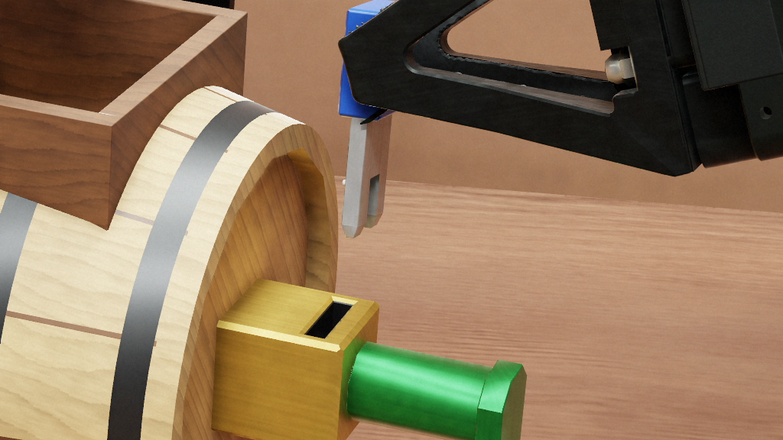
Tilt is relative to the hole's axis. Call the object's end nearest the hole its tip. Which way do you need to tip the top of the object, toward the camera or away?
toward

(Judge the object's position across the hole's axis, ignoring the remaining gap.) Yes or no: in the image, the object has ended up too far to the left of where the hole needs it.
No

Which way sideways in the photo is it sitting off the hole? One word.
right

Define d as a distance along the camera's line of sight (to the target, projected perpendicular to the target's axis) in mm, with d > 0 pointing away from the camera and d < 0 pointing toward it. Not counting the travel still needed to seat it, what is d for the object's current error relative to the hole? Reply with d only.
-4.0
